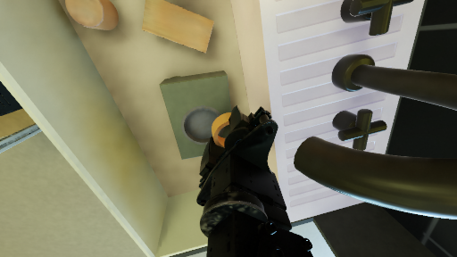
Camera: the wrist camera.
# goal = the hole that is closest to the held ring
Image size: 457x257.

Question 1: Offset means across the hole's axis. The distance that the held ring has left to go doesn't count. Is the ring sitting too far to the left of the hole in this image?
No
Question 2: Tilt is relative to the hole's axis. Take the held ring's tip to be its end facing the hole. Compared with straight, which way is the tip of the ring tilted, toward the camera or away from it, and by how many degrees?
Toward the camera, 12°
